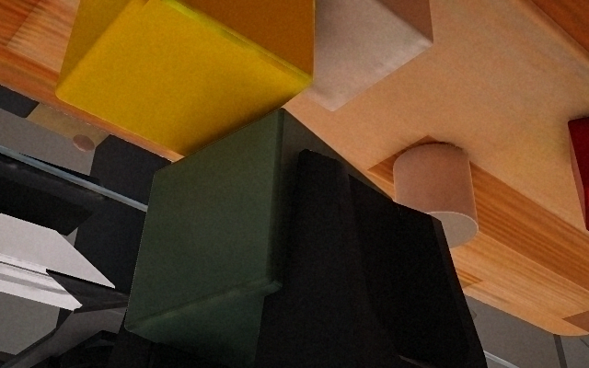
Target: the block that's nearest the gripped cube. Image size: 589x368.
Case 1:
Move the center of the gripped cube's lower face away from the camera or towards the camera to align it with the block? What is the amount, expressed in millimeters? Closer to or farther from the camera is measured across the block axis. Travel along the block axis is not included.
0 mm
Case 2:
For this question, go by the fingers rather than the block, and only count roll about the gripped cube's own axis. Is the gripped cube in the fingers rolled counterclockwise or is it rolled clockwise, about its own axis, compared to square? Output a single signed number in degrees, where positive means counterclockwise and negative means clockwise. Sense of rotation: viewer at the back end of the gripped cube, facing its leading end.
-8.6
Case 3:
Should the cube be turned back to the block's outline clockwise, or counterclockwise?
counterclockwise
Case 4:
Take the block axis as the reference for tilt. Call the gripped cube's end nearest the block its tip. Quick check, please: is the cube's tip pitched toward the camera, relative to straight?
No
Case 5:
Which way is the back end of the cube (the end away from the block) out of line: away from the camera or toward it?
Toward it
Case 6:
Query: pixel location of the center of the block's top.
(326, 46)
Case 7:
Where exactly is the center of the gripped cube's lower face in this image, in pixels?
(275, 184)
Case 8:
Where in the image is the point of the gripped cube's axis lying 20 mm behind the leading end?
(266, 291)
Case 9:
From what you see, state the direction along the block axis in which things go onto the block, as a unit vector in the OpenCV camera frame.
[0.02, -0.84, 0.55]
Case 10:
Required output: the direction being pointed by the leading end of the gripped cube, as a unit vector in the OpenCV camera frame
[0.05, -0.82, 0.57]
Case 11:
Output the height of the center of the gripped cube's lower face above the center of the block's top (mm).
33 mm
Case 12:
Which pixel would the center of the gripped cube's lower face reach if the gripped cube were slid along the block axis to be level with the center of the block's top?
(281, 44)
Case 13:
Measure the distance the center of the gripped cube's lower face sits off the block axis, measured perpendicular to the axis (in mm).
9 mm
